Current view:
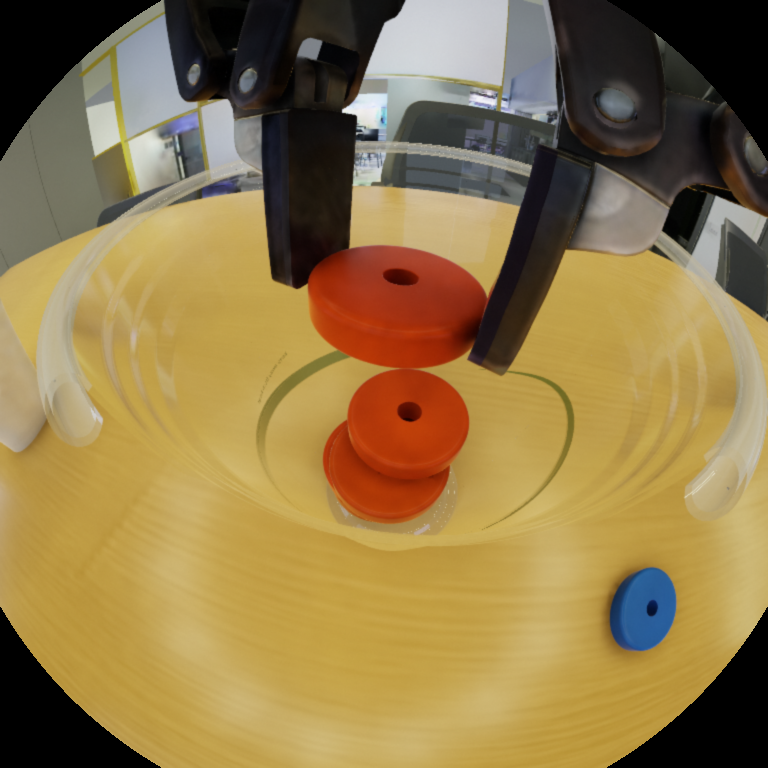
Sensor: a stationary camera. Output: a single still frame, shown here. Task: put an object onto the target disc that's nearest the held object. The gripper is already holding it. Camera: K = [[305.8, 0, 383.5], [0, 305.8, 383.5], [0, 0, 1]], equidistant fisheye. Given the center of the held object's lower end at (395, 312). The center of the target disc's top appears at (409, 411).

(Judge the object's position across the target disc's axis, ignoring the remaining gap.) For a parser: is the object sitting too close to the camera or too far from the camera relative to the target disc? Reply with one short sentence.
It is too far from the camera.
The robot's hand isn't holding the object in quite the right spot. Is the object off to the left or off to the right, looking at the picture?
It's off to the left.
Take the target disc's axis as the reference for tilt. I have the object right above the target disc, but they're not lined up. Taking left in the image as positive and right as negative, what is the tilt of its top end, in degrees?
-4°
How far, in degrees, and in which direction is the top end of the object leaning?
4° to the right
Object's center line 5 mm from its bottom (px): (398, 293)
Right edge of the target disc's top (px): (470, 417)
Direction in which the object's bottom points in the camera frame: [-0.10, 0.67, 0.73]
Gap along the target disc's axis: 34.7 mm
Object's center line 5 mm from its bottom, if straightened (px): (396, 293)
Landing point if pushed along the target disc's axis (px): (389, 406)
